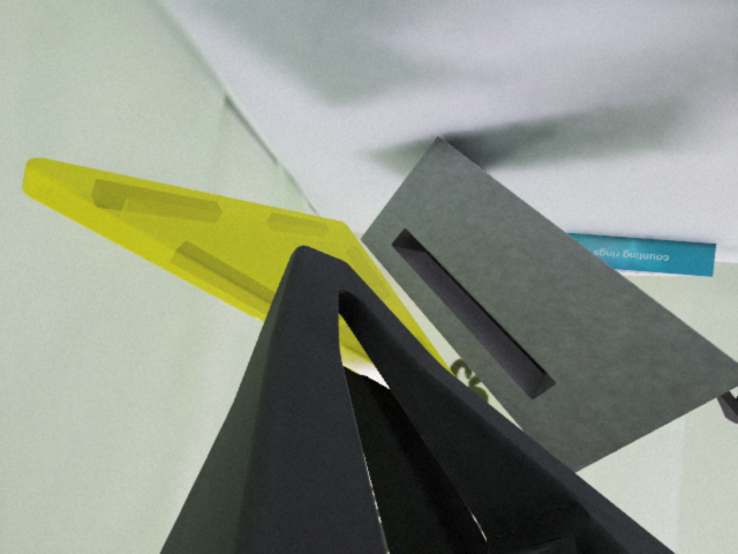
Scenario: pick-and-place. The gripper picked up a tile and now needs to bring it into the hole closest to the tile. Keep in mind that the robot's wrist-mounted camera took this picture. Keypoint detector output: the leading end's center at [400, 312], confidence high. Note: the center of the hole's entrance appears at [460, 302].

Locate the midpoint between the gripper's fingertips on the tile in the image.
[318, 268]
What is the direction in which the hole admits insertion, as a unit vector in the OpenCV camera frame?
[0.58, 0.03, 0.81]
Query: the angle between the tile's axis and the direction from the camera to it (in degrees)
29°
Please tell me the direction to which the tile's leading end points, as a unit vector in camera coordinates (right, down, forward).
[0.55, -0.02, 0.83]
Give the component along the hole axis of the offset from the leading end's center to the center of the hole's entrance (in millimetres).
30 mm
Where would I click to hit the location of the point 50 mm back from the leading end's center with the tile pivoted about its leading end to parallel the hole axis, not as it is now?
[249, 334]
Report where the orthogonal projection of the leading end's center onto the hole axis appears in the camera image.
[424, 307]
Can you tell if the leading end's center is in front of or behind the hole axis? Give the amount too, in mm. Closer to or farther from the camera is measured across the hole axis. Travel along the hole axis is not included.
behind, 8 mm
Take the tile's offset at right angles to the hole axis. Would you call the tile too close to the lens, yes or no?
No
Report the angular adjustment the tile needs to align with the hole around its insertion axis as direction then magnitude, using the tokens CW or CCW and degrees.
CCW 6
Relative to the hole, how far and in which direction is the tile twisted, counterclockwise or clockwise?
It's twisted 6° clockwise.
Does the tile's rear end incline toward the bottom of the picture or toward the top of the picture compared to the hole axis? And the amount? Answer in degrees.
down, 3°
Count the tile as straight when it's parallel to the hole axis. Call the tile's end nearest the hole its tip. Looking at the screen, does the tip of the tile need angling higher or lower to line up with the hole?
Lower
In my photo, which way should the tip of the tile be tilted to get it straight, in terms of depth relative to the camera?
Toward the camera
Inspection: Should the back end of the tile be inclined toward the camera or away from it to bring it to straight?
The back end should be inclined 2° away from the camera.
